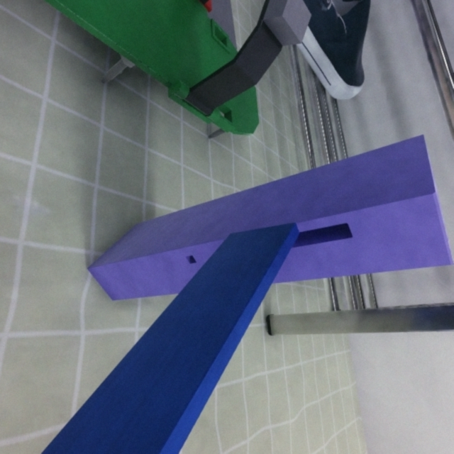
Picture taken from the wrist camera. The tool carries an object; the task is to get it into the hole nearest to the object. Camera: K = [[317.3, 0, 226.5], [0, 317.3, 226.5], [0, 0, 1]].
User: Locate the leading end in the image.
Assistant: (263, 233)
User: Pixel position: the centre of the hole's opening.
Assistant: (313, 236)
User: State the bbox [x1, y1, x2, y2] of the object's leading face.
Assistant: [230, 221, 300, 243]
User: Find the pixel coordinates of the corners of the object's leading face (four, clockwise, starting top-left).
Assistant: (230, 233), (295, 221), (300, 233), (234, 243)
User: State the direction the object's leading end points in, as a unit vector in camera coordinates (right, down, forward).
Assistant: [0.45, -0.50, 0.74]
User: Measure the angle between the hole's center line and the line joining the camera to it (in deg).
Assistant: 37 degrees
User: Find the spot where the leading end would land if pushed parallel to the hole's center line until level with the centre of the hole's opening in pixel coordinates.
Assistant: (278, 205)
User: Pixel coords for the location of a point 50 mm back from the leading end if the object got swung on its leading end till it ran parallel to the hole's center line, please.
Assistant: (187, 373)
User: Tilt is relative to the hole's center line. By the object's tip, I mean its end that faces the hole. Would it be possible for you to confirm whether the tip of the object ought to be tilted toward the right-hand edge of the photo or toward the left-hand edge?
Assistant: It ought to be tilted toward the left-hand edge.
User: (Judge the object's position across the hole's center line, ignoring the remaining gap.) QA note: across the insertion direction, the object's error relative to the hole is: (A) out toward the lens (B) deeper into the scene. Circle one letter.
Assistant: A
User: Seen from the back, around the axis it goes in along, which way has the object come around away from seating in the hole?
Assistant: Clockwise
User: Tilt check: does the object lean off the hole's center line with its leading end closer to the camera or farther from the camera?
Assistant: Farther
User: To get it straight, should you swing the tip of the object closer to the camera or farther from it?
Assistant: closer
